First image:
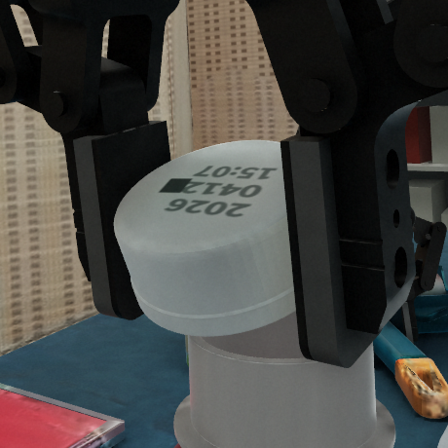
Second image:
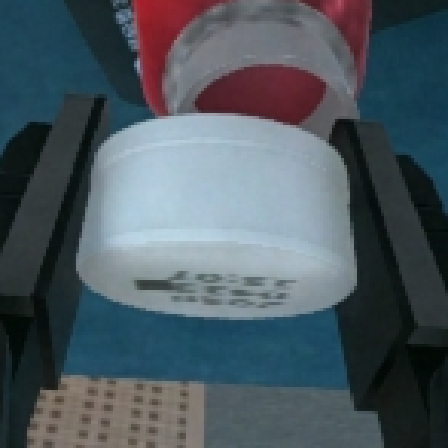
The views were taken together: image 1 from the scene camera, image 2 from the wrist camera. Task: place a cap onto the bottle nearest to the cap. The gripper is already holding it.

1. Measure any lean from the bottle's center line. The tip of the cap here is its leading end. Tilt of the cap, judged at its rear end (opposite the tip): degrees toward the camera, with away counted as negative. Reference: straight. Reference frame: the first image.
21.0°

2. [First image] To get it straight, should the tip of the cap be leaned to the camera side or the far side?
Lean it 21.0° to the camera side.

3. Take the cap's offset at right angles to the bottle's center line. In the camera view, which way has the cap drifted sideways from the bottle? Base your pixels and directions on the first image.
To the left

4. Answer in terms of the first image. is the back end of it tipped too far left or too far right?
left

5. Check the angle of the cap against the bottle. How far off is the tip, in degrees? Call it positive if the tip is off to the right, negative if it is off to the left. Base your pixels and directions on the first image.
+12.3°

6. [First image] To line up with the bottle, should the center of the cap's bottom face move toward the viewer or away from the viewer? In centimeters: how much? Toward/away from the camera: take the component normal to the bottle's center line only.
0.39 cm toward

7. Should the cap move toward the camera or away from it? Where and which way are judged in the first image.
toward

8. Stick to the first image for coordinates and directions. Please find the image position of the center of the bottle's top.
x=278, y=326

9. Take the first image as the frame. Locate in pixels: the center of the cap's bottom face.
x=235, y=263

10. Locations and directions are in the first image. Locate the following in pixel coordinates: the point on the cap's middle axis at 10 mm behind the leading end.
x=222, y=219

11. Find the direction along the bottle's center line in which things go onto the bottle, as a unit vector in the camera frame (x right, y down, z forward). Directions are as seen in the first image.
[0.04, 1.00, -0.03]

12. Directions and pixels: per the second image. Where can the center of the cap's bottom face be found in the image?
x=219, y=176

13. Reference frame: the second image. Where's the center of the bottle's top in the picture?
x=266, y=137

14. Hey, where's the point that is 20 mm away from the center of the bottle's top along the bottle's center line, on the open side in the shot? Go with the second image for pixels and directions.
x=277, y=221

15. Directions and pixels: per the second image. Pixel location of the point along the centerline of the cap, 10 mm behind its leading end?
x=216, y=239

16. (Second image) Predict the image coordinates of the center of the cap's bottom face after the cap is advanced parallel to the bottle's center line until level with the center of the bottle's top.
x=219, y=135

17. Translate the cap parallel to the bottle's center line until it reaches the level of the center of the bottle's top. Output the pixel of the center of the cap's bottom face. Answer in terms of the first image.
x=238, y=319

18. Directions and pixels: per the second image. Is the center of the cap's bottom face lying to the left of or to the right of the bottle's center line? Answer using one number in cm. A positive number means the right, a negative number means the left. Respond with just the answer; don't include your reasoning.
-0.84

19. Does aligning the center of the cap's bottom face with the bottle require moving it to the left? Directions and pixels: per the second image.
no

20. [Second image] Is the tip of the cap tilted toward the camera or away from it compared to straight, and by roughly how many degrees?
Toward the camera, 23.8°

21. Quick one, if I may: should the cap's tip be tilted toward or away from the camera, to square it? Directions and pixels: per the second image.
Away
